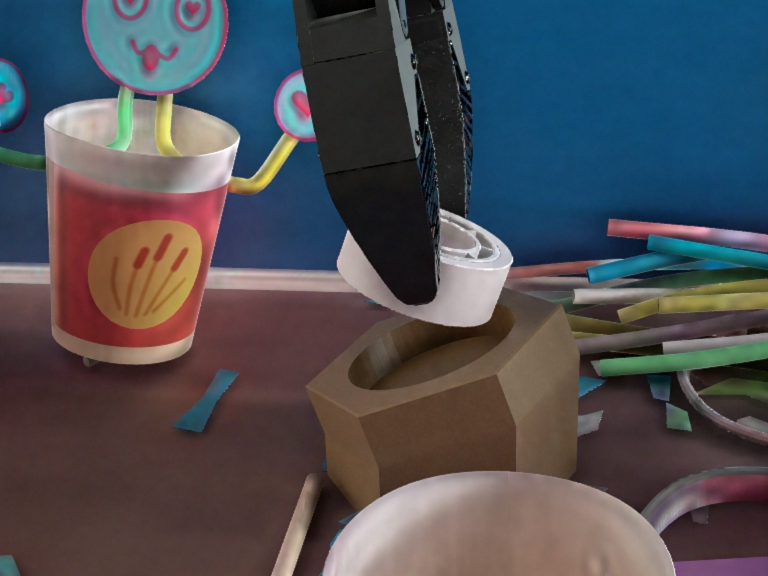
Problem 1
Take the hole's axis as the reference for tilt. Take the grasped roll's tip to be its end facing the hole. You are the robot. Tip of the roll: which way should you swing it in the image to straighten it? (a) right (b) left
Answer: a

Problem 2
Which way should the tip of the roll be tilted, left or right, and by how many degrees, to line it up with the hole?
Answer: Right, 38.4 degrees

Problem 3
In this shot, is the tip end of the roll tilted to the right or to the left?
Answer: It's tilted to the left.

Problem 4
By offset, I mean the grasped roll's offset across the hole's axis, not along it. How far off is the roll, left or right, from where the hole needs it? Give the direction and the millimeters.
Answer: 1.7 mm right

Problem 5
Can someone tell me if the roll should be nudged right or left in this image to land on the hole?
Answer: It should be nudged left.

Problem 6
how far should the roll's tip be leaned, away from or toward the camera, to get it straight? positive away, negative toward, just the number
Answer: -7.2°

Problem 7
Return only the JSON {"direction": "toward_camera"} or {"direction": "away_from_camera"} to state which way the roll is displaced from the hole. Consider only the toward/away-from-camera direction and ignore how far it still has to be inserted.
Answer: {"direction": "toward_camera"}

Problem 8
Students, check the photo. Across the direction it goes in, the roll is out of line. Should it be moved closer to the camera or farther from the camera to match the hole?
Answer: Farther

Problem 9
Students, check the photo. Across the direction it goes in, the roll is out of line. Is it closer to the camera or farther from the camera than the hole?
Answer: Closer
